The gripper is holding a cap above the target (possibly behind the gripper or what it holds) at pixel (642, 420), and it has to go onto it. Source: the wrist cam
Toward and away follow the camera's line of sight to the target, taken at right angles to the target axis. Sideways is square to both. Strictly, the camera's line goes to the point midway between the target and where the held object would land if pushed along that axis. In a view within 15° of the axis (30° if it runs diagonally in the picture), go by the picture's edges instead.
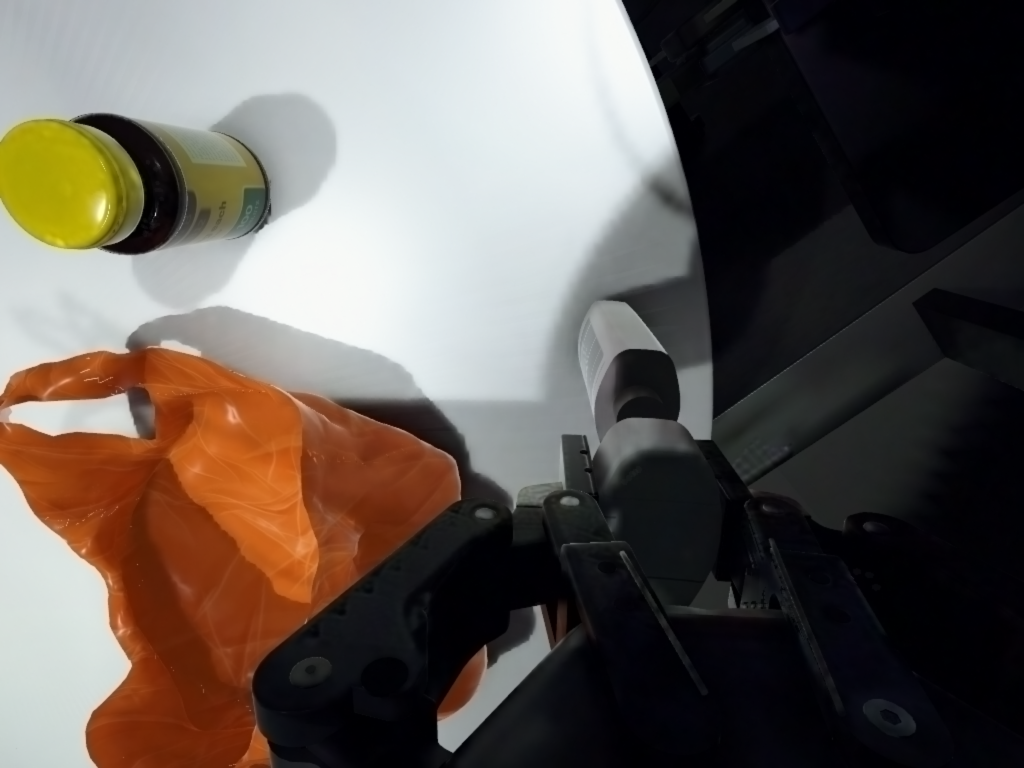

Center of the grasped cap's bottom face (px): (641, 496)
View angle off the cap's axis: 31°
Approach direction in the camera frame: [0.04, -0.32, 0.95]
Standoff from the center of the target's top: 51.3 mm
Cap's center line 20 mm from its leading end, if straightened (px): (655, 539)
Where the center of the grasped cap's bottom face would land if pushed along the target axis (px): (616, 423)
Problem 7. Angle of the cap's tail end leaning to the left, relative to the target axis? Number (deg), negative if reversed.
0
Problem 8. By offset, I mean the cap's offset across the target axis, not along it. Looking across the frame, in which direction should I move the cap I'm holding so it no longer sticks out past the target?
To the right.
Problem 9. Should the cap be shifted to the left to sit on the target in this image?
No
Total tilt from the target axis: 0°
